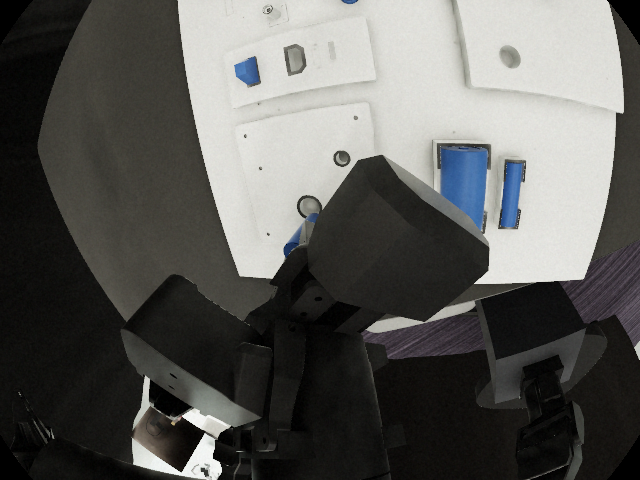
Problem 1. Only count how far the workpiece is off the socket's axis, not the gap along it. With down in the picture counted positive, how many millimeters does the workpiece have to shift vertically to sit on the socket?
-10 mm

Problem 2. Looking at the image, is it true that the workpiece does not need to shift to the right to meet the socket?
Yes

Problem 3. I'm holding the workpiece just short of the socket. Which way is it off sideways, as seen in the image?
Right.

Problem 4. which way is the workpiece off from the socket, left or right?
right
